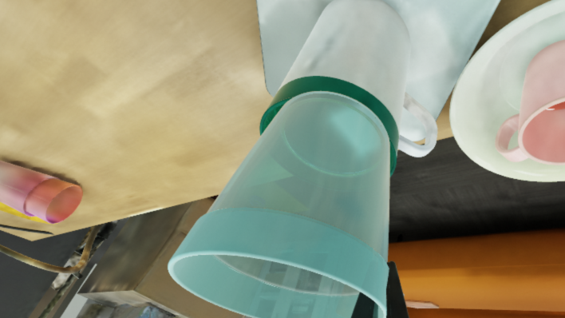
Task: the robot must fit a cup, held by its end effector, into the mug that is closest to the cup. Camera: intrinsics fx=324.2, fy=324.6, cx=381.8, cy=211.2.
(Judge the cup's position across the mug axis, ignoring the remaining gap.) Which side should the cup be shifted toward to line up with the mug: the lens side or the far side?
the far side
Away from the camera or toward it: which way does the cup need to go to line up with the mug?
away
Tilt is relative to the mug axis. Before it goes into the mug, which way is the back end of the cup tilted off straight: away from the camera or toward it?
The back end is tilted 4° toward the camera.
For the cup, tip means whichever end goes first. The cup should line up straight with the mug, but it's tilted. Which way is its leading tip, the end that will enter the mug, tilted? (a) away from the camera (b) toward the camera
a
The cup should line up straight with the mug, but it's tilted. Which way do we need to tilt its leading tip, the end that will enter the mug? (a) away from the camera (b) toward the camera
b
